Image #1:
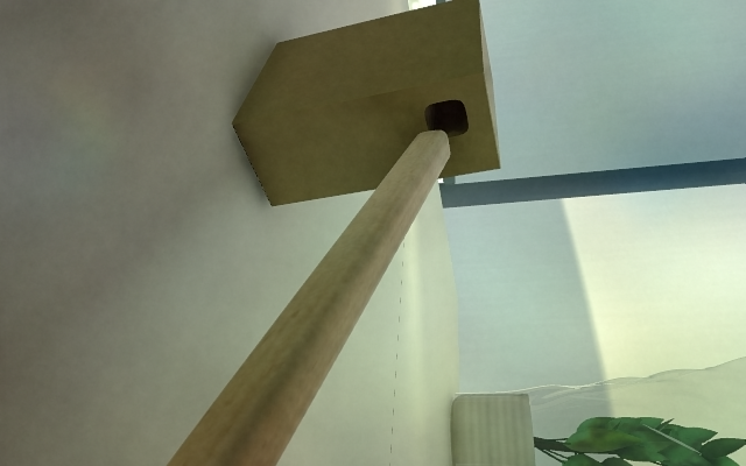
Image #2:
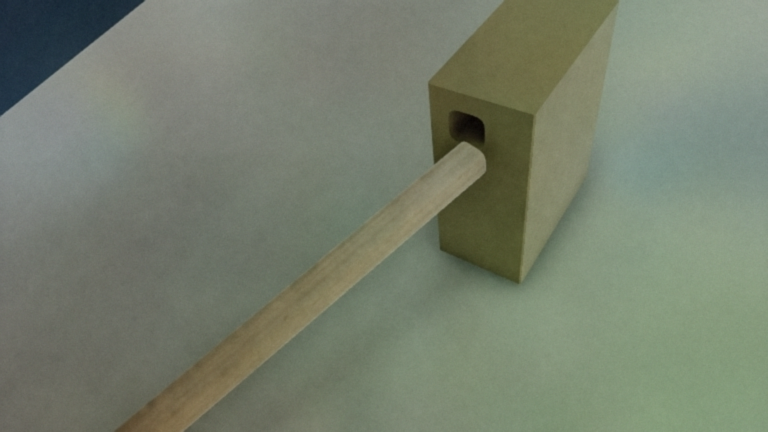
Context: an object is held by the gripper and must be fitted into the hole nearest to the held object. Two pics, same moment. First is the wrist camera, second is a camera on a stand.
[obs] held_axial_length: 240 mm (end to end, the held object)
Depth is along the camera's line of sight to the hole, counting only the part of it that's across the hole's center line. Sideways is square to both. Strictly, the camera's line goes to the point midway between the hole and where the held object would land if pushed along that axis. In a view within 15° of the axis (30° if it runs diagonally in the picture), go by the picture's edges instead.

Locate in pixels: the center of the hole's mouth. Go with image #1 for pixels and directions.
[446, 119]
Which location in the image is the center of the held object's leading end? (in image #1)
[433, 145]
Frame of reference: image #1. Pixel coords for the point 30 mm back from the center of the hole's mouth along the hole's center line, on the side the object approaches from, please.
[444, 196]
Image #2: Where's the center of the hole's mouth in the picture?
[466, 129]
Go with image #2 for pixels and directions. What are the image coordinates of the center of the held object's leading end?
[474, 156]
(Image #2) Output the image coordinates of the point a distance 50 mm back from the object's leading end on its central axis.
[310, 295]
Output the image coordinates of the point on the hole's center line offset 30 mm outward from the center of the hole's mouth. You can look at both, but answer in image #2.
[397, 213]
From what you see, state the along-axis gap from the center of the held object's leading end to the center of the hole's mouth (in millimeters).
3.6 mm
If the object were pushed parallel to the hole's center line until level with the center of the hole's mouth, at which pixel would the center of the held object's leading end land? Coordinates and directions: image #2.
[482, 146]
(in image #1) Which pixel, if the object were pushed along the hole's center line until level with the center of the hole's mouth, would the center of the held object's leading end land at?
[434, 137]
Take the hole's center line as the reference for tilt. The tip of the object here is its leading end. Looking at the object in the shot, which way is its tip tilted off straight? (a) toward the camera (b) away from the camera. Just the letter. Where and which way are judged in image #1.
b
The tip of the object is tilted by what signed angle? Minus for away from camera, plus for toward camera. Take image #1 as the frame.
-14°
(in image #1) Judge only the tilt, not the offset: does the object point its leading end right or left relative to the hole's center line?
Right
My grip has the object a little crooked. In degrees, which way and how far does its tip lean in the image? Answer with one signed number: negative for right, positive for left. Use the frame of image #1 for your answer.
-10°
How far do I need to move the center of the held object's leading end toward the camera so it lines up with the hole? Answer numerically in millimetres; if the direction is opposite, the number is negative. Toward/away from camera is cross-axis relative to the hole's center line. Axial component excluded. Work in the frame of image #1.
4.9
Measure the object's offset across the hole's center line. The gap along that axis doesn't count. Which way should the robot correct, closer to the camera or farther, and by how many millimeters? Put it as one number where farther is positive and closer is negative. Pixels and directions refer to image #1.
-4.9 mm
